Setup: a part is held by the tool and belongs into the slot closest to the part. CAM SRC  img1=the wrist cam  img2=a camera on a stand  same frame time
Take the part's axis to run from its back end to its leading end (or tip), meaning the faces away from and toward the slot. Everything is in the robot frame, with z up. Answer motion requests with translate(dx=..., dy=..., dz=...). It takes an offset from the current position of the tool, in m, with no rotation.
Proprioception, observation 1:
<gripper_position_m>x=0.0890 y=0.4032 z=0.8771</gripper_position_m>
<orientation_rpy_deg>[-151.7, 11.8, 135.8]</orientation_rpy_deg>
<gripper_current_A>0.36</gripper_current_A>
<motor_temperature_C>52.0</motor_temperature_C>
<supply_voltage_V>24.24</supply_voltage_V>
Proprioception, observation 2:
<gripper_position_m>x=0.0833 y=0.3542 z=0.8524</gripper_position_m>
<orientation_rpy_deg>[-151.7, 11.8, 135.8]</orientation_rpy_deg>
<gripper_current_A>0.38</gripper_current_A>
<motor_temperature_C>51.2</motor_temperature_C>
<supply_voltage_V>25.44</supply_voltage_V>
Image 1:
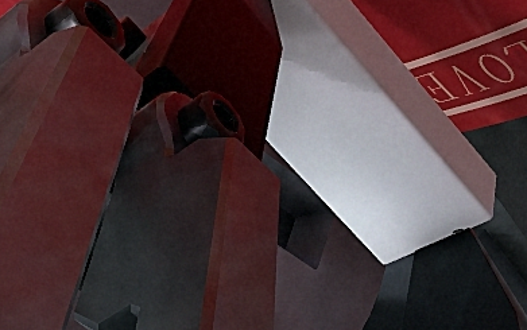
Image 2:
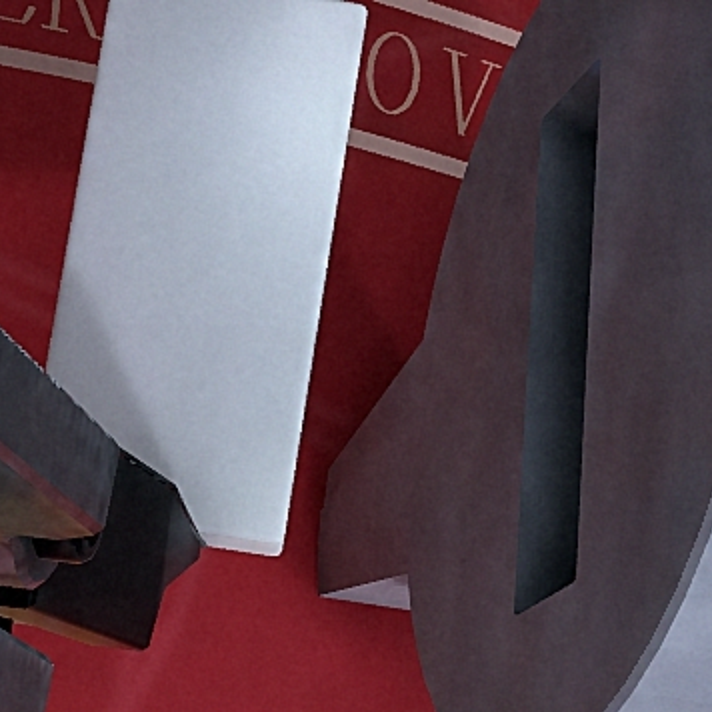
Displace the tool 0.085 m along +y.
translate(dx=0.0000, dy=0.0850, dz=0.0000)
